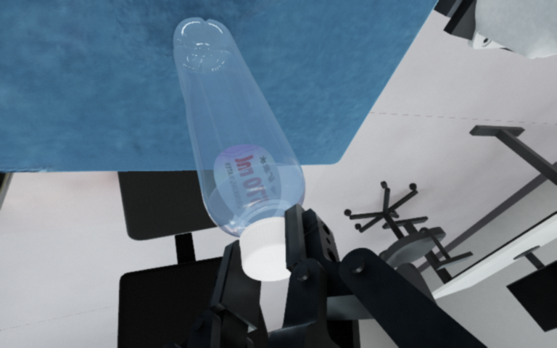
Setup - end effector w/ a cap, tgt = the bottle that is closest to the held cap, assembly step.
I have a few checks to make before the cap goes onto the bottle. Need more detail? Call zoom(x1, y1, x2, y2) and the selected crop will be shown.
zoom(210, 170, 330, 290)
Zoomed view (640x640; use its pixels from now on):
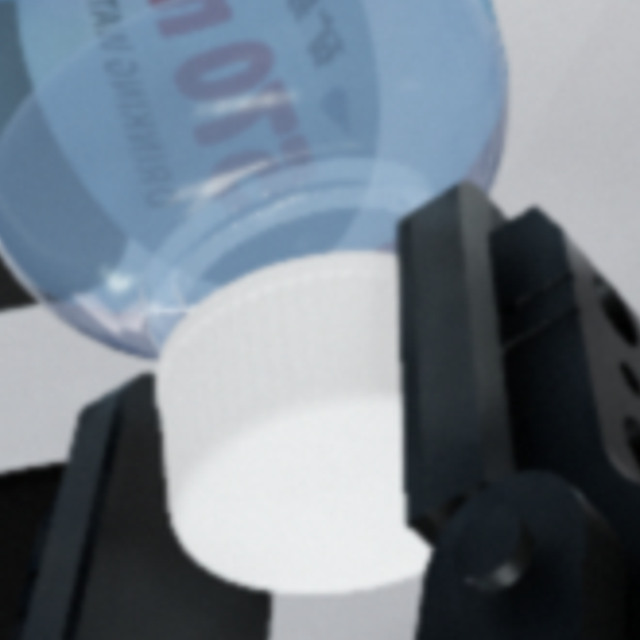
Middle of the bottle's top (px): [307, 288]
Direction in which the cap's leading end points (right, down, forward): [-0.16, -0.65, 0.75]
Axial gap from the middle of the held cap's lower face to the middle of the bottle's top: 9.3 mm
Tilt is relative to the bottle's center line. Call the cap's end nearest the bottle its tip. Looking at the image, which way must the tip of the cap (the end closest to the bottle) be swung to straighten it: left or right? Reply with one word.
left
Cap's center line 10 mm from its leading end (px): [344, 456]
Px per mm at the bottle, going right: 10.3
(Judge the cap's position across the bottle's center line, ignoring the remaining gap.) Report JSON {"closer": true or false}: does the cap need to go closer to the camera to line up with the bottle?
{"closer": false}
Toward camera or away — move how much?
1.9 mm away from the camera.
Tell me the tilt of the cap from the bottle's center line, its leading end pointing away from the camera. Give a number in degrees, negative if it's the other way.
10.0
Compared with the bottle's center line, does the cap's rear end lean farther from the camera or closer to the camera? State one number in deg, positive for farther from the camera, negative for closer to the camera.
-10.0
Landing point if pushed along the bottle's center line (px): [299, 281]
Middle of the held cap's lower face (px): [328, 364]
